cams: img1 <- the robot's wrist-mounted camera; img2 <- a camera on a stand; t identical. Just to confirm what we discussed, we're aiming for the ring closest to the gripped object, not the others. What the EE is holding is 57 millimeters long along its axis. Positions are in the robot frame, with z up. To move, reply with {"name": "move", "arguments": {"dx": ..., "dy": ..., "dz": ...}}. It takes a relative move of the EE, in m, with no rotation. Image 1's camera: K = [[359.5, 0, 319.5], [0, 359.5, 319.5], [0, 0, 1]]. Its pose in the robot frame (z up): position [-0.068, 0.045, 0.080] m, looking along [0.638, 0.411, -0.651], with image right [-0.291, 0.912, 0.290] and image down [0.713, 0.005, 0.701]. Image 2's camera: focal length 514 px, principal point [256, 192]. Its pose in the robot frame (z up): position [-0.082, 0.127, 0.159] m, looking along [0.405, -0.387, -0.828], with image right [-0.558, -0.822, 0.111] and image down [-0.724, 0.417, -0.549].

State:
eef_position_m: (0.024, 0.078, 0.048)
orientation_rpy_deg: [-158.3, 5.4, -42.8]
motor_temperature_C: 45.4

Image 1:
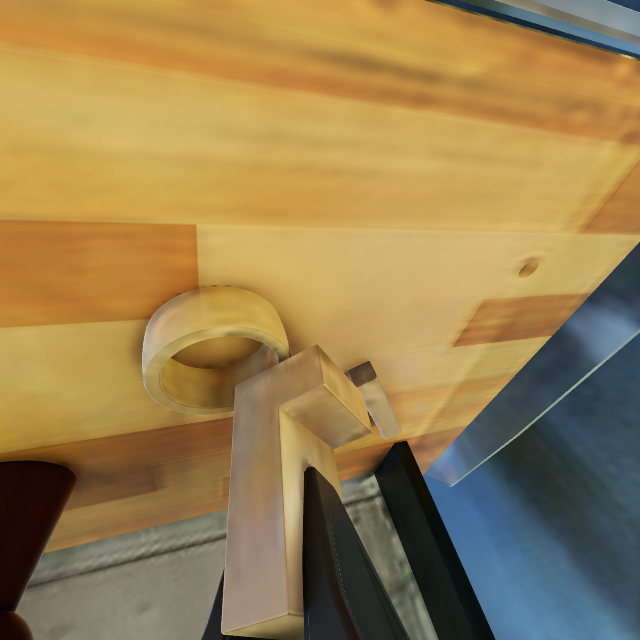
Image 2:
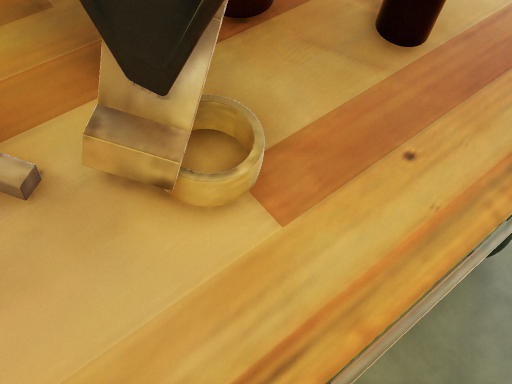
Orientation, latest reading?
[-158.3, 5.4, -42.8]
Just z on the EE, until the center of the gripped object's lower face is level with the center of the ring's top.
{"name": "move", "arguments": {"dx": 0.000, "dy": 0.000, "dz": -0.004}}
